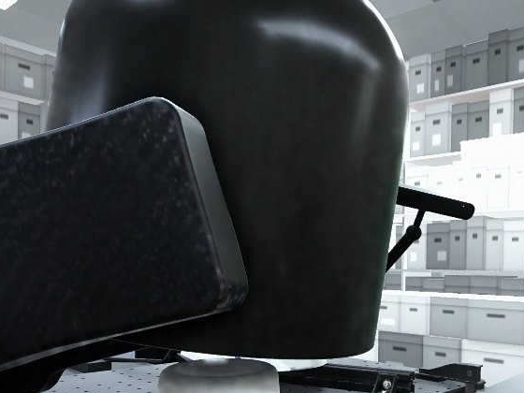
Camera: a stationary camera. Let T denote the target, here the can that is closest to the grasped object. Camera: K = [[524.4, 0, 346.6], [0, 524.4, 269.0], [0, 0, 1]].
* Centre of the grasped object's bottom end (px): (210, 318)
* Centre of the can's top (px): (220, 366)
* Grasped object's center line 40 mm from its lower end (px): (249, 67)
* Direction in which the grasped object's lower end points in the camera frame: [-0.16, 0.99, 0.02]
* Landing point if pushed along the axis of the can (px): (209, 357)
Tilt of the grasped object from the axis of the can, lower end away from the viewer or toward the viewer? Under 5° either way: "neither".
neither
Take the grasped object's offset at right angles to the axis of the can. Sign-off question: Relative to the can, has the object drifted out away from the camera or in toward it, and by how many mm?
Out away from the camera, 8.1 mm
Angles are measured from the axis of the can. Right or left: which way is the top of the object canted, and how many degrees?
Right, 8 degrees
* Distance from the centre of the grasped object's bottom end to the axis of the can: 8.3 mm
